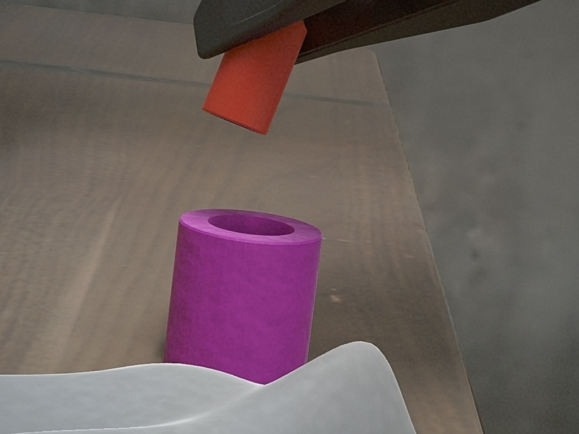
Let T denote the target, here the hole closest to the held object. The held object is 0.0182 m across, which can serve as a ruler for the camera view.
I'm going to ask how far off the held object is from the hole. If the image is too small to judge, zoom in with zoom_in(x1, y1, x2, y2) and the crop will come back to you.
zoom_in(90, 10, 380, 300)
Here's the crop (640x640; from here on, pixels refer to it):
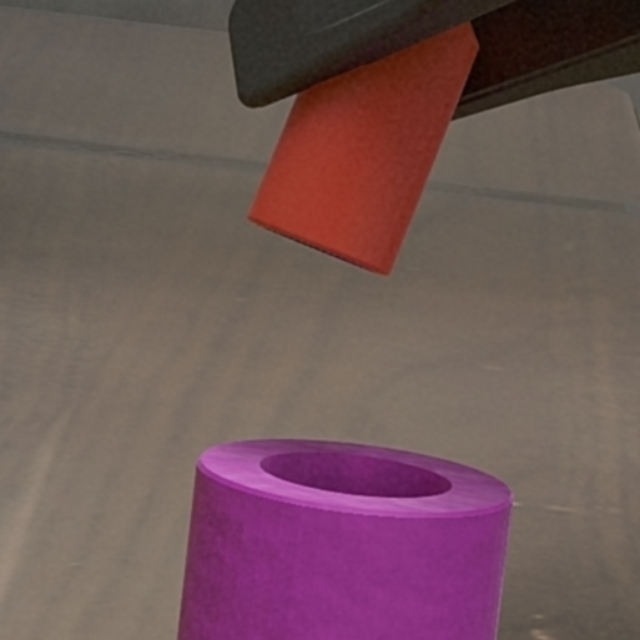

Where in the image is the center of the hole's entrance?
(355, 474)

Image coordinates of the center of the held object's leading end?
(317, 249)

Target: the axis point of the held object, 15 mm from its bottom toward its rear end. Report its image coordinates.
(365, 130)

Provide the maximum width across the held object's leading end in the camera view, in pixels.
155

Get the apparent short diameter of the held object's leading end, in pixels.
3

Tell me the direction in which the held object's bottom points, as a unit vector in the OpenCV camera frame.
[-0.38, 0.93, 0.02]

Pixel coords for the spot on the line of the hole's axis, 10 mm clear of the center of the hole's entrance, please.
(365, 391)

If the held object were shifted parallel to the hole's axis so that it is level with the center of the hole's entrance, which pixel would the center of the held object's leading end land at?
(292, 463)

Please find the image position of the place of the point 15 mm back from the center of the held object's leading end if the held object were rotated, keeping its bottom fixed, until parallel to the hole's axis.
(331, 122)

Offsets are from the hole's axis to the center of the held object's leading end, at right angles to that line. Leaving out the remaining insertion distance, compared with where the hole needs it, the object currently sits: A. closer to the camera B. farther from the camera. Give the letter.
B

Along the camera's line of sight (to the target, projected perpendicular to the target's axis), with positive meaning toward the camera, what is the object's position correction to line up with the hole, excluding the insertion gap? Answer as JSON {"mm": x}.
{"mm": 2.2}

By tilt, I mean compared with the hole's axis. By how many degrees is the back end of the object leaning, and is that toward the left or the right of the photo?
15°, toward the right.

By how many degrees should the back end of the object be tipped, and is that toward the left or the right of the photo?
15°, toward the left.

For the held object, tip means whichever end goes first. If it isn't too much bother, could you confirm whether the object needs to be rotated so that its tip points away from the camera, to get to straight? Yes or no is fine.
Yes

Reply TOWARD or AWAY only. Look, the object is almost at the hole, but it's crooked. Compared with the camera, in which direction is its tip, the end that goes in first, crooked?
TOWARD
